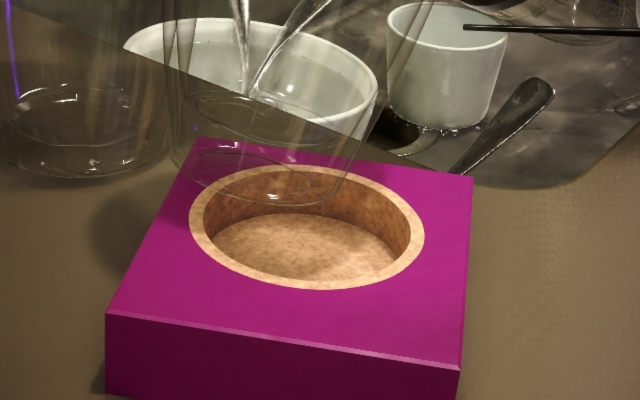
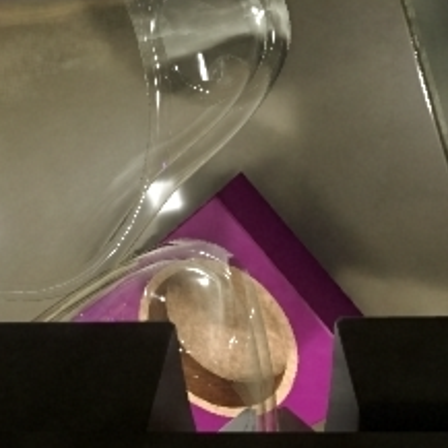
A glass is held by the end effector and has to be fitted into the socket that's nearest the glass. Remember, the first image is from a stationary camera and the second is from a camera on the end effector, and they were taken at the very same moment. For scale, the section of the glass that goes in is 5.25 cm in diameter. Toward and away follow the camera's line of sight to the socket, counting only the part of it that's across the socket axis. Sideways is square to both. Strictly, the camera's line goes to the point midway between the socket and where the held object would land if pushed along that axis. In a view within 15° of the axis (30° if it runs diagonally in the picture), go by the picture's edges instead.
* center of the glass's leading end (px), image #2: (193, 297)
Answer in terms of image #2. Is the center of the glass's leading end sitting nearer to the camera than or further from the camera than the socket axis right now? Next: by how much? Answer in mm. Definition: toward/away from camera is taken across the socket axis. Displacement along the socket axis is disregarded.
nearer, 13 mm
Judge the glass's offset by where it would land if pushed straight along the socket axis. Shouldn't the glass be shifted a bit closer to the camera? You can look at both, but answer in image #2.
No
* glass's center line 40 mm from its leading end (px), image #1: (285, 35)
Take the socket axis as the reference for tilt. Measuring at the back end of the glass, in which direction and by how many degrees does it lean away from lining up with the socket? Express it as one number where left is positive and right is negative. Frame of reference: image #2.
-9°
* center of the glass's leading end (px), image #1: (251, 176)
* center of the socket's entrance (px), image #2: (214, 339)
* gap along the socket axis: 6 mm
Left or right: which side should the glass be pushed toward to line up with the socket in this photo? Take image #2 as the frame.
right
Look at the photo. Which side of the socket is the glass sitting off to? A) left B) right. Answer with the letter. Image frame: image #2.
A
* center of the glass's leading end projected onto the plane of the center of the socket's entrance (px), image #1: (250, 194)
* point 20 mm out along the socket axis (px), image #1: (313, 156)
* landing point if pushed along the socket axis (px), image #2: (200, 288)
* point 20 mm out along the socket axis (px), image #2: (189, 374)
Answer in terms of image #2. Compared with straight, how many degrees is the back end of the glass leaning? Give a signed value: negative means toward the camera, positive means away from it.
-9°
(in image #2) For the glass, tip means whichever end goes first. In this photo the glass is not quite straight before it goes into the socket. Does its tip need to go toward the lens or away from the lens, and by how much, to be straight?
Toward the lens, 9°
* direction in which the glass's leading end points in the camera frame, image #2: [0.17, -0.17, 0.97]
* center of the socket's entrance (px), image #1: (307, 222)
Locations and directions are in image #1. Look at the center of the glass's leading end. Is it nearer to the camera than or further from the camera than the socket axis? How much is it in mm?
further, 12 mm
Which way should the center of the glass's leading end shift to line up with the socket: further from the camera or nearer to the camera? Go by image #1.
nearer
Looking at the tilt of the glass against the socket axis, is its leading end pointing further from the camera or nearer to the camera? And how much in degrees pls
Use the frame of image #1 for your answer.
nearer, 10°
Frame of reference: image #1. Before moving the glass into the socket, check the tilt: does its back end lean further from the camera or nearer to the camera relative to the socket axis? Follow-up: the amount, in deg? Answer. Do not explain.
further, 10°
